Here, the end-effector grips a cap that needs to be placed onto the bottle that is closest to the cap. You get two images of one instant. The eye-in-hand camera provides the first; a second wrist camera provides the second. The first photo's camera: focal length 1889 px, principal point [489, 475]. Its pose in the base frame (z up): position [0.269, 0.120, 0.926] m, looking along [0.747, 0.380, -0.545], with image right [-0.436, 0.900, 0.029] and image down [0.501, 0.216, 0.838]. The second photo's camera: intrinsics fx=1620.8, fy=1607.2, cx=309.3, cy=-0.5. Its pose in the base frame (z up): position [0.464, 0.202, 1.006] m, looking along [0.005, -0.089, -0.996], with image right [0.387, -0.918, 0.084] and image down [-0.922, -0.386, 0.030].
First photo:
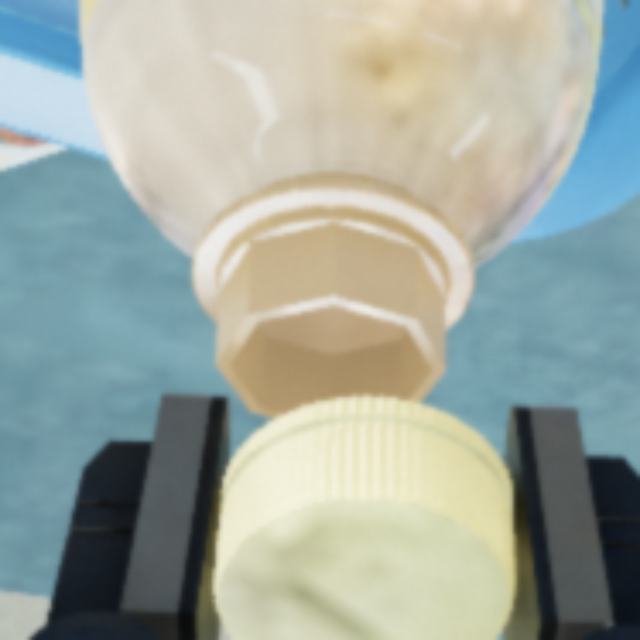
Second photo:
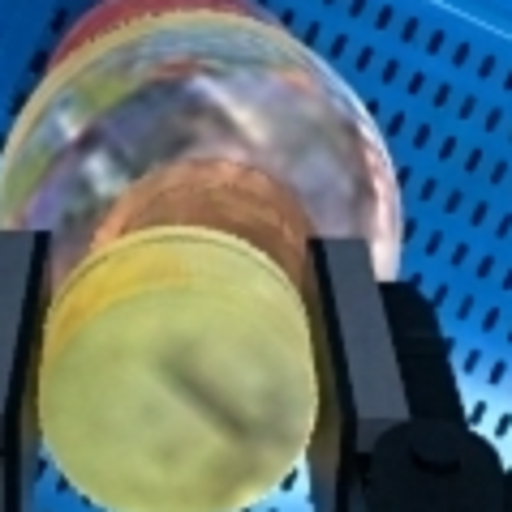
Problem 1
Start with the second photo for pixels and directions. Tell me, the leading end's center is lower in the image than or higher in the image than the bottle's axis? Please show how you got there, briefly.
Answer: Leading end at [176, 347], bottle at [209, 296]
Gap along the axis ≈ 18.8 mm
Pushed straight on, it lands at [176, 310]
Its miss has a component of 13.2 px down in the image
Scale that way ≈ 7.86 px/mm
Offset = 13.2 / 7.86 = 1.7 mm
Answer: lower

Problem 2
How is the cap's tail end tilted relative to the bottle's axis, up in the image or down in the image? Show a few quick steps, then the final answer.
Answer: Leading end at [176, 347]
10 mm back along its center line: [176, 390]
If it were straight, that would be at [177, 369]
The difference has a component of 21.5 px down in the image
At about 9.14 px/mm, that's 21.5 / 9.14 = 2.4 mm
Its tail end leans asin(2.4 / 10) = 14° that way, so its leading end points up in the image
Answer: down
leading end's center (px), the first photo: [367, 505]
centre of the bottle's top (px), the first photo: [330, 368]
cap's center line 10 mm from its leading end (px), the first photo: [367, 575]
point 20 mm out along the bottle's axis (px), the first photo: [327, 523]
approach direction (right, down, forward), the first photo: [-0.03, -0.84, 0.55]
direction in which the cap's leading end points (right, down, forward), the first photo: [-0.04, -0.69, 0.73]
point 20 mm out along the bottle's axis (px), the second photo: [213, 334]
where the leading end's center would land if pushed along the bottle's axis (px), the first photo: [368, 359]

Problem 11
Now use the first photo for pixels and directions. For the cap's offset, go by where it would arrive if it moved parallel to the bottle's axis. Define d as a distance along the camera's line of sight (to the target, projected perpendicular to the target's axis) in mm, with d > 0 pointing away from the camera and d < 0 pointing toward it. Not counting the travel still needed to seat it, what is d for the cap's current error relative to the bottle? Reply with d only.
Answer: -1.8

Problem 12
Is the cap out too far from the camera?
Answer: No

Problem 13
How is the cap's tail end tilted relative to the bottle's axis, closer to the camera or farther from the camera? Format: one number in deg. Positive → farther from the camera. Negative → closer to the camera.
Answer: -14
